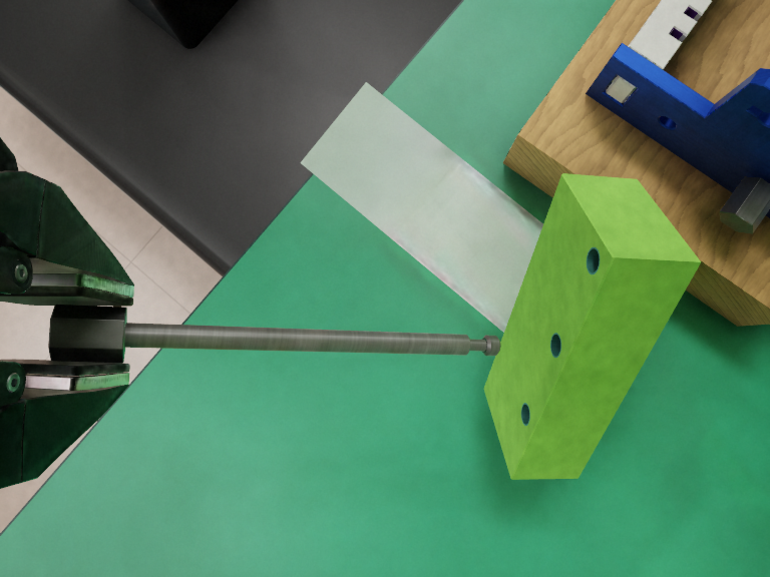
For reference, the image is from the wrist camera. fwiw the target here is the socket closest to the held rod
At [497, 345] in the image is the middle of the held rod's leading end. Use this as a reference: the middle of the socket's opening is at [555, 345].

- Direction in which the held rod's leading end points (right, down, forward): [0.95, 0.05, 0.32]
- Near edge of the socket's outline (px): [560, 345]
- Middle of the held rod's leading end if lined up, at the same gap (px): [495, 343]
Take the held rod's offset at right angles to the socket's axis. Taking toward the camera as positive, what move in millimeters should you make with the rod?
-1.5 mm
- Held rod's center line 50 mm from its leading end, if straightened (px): [326, 341]
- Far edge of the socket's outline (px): [551, 345]
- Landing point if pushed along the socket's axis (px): [558, 347]
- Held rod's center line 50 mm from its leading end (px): [330, 340]
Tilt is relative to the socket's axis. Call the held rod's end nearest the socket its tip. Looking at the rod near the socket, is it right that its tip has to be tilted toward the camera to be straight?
Yes
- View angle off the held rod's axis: 62°
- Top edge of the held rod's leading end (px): [497, 335]
